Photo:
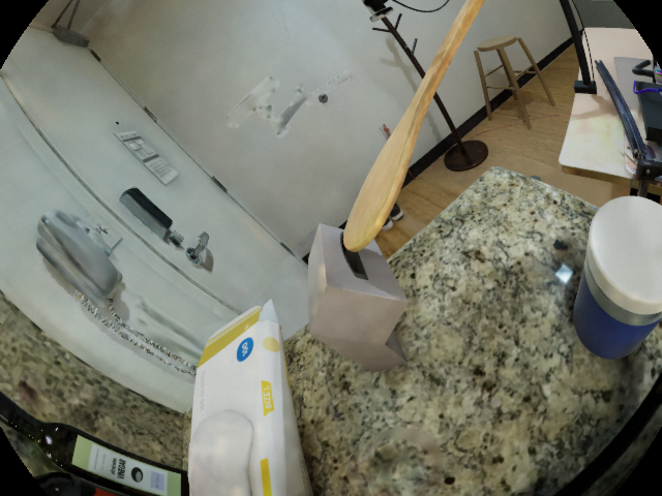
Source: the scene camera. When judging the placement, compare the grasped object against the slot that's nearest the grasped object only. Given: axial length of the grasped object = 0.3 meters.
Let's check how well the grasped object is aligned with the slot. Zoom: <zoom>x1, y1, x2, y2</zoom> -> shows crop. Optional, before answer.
<zoom>180, 40, 570, 430</zoom>
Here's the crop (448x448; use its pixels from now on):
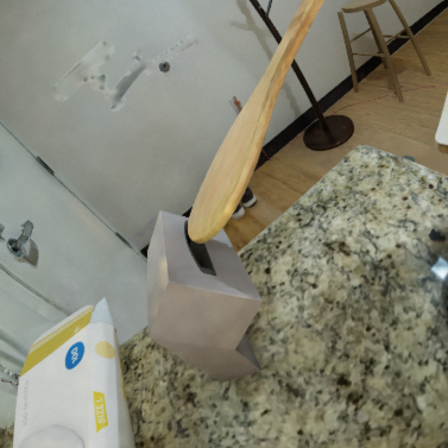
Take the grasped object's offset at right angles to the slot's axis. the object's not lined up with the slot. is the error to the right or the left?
to the left
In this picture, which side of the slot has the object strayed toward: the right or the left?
It has strayed toward the left.
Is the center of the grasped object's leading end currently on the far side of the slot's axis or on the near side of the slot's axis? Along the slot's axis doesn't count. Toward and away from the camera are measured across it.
near side
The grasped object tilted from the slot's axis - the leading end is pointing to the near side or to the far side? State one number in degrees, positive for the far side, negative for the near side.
-2
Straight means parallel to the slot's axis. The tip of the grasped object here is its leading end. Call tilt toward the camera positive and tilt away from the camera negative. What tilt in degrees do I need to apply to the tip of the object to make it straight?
-2°
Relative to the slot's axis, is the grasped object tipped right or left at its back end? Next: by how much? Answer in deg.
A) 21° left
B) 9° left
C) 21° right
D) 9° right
D
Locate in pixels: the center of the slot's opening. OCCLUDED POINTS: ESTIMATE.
[195, 242]
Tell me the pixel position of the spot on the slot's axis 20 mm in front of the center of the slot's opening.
[205, 215]
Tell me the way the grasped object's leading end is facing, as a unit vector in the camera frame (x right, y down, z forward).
[-0.44, 0.82, 0.37]
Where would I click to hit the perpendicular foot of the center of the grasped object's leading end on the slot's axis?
[199, 232]
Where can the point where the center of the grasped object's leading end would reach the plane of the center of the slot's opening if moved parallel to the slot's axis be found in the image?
[186, 247]
